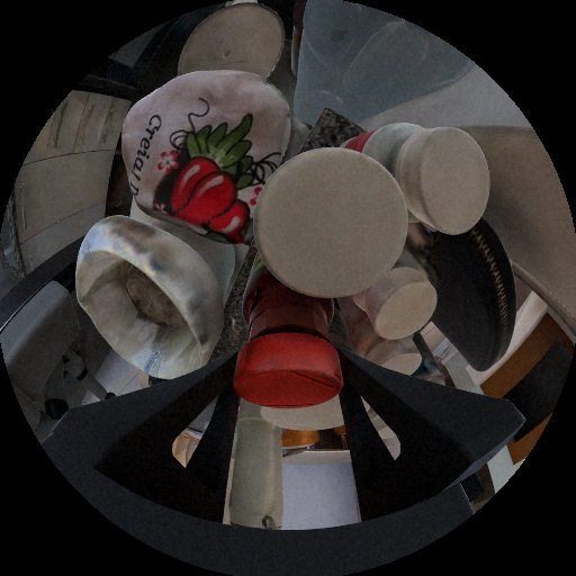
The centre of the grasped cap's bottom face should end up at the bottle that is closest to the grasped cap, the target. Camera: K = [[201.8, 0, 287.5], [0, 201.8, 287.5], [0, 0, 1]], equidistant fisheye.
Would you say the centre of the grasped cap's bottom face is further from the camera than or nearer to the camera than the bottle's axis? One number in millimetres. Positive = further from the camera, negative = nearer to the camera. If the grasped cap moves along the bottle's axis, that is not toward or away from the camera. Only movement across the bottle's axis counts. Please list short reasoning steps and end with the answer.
Leading end at (288, 362), bottle at (289, 354)
Gap along the axis ≈ 4.6 mm
Pushed straight on, it lands at (287, 354)
Its miss has a component of 0.0 px further from the camera
Scale that way ≈ 1.25 px/mm
Offset = 0.0 / 1.25 = 0.0 mm
=> 0.0
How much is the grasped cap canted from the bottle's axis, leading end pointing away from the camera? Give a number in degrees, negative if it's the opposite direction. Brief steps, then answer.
If it were straight, the grasped cap would be seen about 54° from end-on
It's seen about 60° from end-on
Its back end leans 60 - 54 = 6° further from the camera, so its leading end points nearer to the camera
=> -6
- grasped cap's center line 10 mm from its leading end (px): (288, 381)
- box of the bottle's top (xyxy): [246, 324, 331, 376]
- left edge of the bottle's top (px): (247, 354)
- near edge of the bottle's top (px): (288, 324)
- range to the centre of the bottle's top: 9.9 cm
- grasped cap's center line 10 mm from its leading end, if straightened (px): (288, 380)
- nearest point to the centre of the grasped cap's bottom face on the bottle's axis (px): (289, 362)
